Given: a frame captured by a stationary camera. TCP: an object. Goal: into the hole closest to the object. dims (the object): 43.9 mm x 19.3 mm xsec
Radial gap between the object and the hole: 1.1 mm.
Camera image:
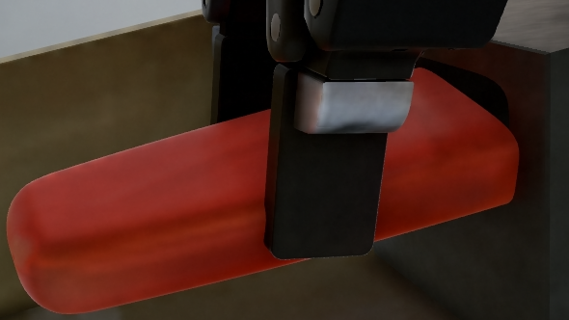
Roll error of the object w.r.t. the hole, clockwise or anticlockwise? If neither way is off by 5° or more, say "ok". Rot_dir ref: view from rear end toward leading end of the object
clockwise
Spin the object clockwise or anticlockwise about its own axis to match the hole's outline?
anticlockwise
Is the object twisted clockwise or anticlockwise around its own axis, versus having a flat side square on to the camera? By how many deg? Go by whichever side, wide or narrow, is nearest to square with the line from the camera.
clockwise, 34.0°
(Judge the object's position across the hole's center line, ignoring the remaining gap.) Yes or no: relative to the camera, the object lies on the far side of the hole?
No
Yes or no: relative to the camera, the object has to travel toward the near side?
No
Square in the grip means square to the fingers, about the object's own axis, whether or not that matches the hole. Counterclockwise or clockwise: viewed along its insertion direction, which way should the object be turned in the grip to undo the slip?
It should be turned counterclockwise in the grip.
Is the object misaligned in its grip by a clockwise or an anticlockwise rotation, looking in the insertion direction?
Clockwise
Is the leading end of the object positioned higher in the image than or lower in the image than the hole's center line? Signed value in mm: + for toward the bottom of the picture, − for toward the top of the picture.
5.6
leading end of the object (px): (461, 131)
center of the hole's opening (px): (449, 109)
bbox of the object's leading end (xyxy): [412, 58, 525, 213]
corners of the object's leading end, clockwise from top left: (415, 58), (525, 135), (514, 213), (412, 128)
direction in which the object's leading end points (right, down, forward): [0.95, -0.28, 0.14]
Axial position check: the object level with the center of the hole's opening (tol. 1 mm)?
yes
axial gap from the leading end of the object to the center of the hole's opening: 0.2 mm
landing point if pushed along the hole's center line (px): (462, 130)
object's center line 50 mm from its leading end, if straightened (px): (259, 188)
